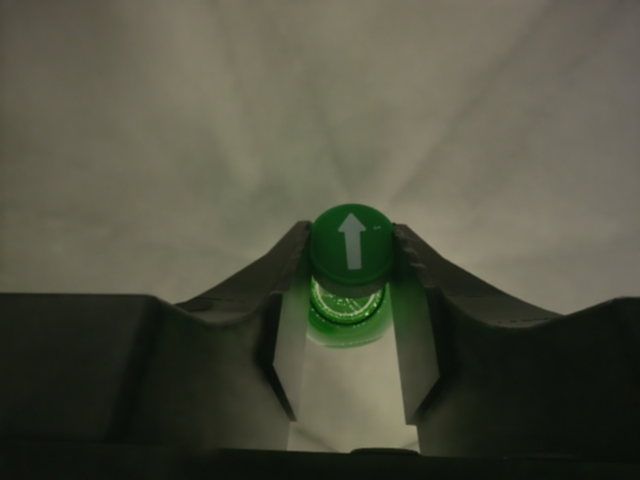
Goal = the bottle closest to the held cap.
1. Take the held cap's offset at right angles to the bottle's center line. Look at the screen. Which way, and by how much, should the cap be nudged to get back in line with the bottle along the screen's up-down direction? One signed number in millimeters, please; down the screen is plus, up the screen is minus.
+8.6 mm
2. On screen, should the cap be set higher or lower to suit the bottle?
lower
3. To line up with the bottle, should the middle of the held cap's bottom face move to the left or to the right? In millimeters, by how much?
2.0 mm left
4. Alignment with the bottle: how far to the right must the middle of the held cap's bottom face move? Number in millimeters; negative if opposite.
-2.0
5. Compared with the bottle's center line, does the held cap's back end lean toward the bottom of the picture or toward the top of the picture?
Up
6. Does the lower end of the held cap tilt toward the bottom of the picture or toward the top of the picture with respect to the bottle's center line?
Down
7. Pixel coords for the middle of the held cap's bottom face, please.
(351, 257)
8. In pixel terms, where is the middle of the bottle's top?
(346, 284)
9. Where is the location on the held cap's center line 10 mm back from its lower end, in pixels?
(352, 244)
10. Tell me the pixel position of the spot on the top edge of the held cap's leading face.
(350, 219)
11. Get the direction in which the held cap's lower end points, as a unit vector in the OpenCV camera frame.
[0.04, 0.46, 0.89]
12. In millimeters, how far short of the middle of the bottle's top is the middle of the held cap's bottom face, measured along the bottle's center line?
Unclear from nearly end-on: roughly 0 to 15 mm. A side view would settle it.
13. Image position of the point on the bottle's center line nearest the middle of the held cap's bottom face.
(346, 283)
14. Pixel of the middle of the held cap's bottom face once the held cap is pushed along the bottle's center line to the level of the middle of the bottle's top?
(351, 260)
